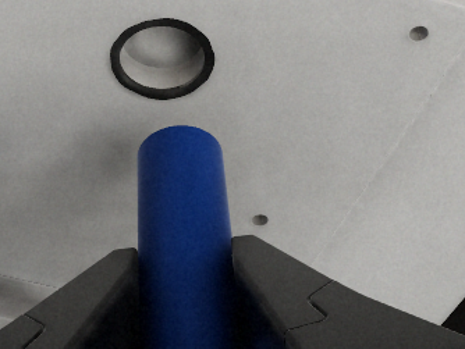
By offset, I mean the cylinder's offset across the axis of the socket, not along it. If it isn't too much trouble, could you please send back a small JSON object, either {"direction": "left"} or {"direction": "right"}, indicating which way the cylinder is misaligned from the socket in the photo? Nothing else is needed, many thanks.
{"direction": "right"}

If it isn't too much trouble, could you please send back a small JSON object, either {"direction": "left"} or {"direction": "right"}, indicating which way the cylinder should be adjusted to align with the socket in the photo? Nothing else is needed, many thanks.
{"direction": "left"}

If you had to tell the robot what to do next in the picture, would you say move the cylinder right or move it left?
I'd say move it left.

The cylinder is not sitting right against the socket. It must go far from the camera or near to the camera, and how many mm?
Near to the camera, by 6.7 mm.

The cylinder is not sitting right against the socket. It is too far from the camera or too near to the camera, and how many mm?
Too far from the camera, by 6.7 mm.

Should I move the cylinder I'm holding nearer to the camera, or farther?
I should move it nearer.

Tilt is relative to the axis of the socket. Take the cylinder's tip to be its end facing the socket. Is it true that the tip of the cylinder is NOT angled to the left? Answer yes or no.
no

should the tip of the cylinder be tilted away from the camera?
no

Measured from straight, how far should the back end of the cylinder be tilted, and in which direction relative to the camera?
2.4°, away from the camera

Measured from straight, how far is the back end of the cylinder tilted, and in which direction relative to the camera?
2.4°, toward the camera
